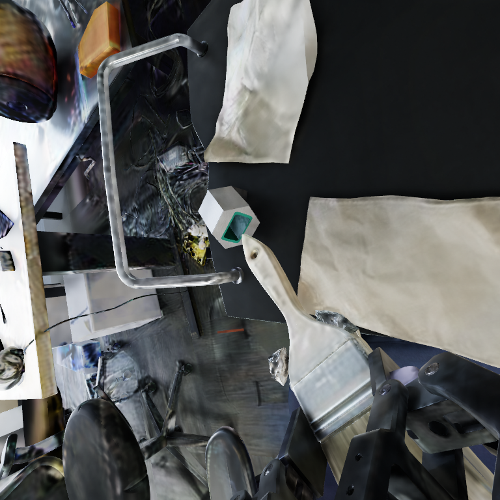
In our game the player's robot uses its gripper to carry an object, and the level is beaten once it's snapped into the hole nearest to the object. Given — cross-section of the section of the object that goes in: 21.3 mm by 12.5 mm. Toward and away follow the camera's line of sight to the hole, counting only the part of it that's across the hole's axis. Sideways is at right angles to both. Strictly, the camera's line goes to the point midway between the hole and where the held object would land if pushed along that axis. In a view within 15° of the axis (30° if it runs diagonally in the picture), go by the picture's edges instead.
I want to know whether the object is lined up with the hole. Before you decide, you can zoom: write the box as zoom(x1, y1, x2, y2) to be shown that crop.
zoom(200, 170, 320, 290)
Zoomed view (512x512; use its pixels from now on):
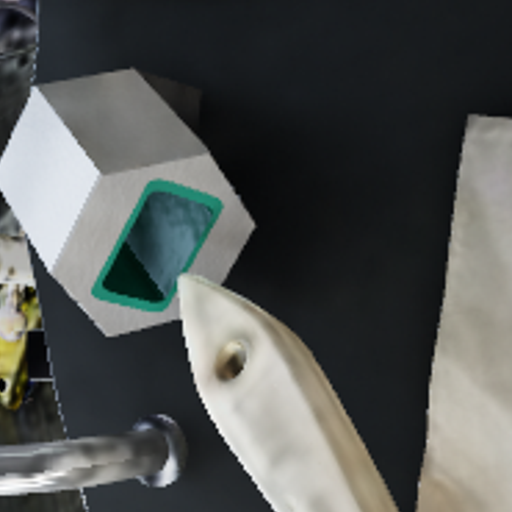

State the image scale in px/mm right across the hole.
4.5

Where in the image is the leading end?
[198, 283]

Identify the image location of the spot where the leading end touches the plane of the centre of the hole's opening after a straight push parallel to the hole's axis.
[176, 254]

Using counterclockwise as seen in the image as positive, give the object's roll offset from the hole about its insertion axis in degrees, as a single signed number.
-10

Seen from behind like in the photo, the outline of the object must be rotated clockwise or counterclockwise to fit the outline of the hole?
counterclockwise

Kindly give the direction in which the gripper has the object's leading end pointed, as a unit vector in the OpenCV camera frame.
[-0.38, -0.61, 0.69]

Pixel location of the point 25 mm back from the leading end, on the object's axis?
[244, 355]

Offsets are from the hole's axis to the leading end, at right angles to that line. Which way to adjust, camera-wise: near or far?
Near.

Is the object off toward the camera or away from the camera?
away from the camera

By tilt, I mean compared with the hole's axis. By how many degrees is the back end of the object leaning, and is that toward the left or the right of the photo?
3°, toward the left.

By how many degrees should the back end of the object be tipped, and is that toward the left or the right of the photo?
3°, toward the right.

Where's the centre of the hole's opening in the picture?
[157, 248]
